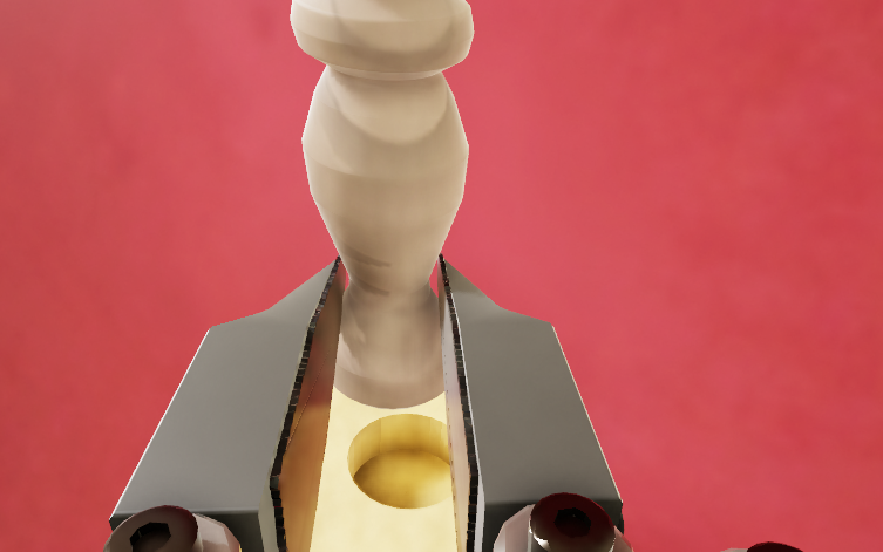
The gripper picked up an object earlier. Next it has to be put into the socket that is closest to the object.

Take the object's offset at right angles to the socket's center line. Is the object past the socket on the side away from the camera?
No
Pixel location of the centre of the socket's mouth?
(408, 457)
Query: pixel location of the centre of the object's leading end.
(391, 369)
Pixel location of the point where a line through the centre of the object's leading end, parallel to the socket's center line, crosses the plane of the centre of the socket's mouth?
(388, 469)
